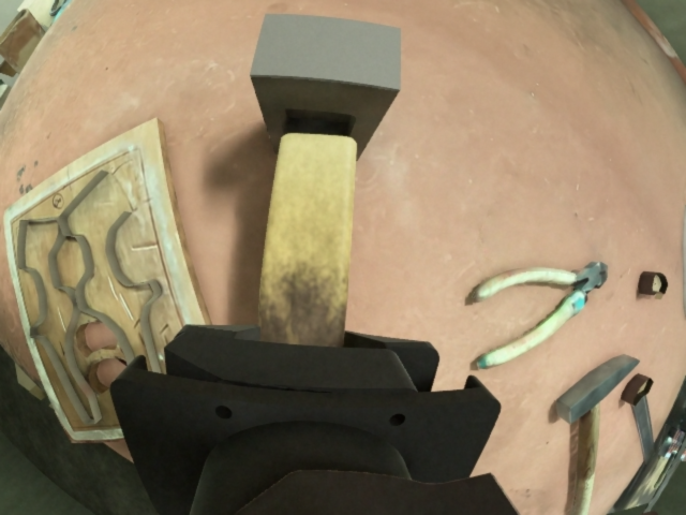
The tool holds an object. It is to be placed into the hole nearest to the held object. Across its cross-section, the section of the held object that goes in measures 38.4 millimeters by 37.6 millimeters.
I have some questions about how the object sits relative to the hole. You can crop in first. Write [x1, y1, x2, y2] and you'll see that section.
[80, 50, 440, 410]
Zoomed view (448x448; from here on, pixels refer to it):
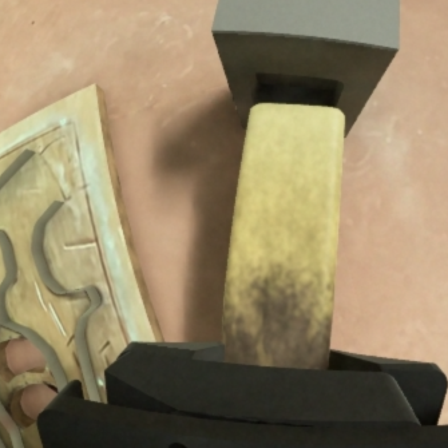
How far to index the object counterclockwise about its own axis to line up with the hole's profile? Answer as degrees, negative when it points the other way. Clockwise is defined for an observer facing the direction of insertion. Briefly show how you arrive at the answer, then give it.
Across its leading end, its midline runs from (259, 117) to (342, 122)
Matched to the hole, that would run from (258, 115) to (341, 124)
So it's rolled about 7° counterclockwise
Final answer: -7
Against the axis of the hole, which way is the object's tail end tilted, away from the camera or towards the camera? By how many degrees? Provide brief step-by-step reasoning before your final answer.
If it were straight, the object would be seen about 71° from end-on
It's seen about 70° from end-on
Its tail end leans 71 - 70 = 1° towards the camera, so its leading end points away from the camera
Final answer: towards, 1°
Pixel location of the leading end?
(300, 119)
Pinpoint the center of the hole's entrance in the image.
(294, 94)
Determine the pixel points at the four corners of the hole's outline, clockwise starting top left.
(246, 71), (346, 81), (333, 114), (253, 107)
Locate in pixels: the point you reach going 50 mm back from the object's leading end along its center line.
(288, 237)
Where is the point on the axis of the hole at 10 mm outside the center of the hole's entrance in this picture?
(292, 115)
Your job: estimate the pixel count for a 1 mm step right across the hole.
2.3
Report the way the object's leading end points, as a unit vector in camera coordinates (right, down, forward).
[0.09, -1.00, 0.00]
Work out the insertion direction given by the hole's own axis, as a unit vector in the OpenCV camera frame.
[0.08, -1.00, -0.02]
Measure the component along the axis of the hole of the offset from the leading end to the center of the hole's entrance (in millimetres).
11.6 mm
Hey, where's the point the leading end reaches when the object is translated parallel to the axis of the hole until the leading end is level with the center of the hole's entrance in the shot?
(302, 94)
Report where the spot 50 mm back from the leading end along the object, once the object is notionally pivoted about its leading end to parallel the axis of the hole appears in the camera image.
(289, 237)
